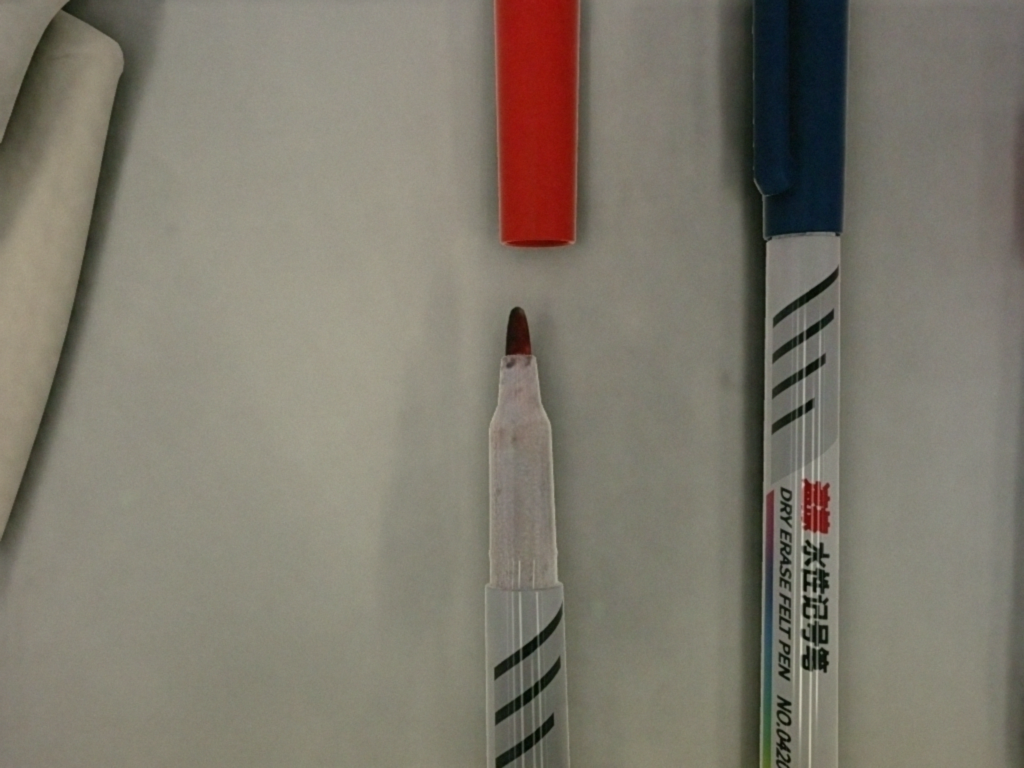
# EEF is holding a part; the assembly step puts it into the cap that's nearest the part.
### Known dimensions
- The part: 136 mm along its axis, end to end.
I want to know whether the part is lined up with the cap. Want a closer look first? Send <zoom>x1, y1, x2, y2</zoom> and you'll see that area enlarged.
<zoom>370, 190, 730, 550</zoom>
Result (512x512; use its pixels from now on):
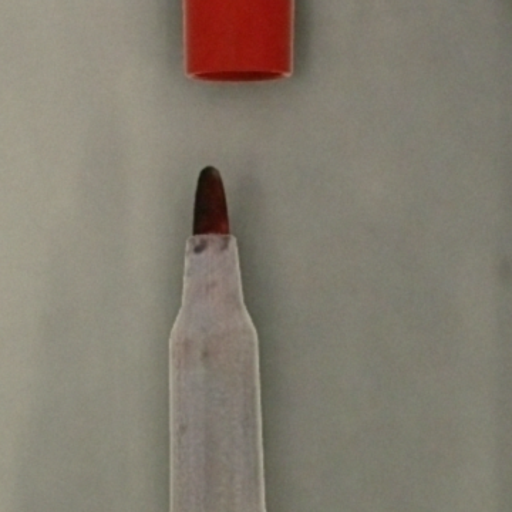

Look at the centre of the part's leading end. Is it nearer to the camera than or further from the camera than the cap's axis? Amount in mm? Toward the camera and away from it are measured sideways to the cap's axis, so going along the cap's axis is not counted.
nearer, 7.9 mm

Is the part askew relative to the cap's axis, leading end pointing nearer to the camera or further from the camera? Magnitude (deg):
further, 12 deg

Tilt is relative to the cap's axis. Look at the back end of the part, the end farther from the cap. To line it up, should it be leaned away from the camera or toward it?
Away

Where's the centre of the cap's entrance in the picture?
(238, 76)

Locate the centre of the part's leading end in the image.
(209, 166)

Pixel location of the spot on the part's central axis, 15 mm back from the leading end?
(213, 324)

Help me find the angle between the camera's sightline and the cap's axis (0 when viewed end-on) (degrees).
84 deg

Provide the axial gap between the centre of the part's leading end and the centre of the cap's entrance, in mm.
9.3 mm

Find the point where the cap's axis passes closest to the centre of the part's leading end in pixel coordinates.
(238, 168)

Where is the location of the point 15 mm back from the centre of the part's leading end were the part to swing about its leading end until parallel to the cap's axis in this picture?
(210, 323)

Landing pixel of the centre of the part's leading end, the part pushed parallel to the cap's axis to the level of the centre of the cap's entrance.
(208, 67)

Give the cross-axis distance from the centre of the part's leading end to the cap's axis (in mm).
8.5 mm
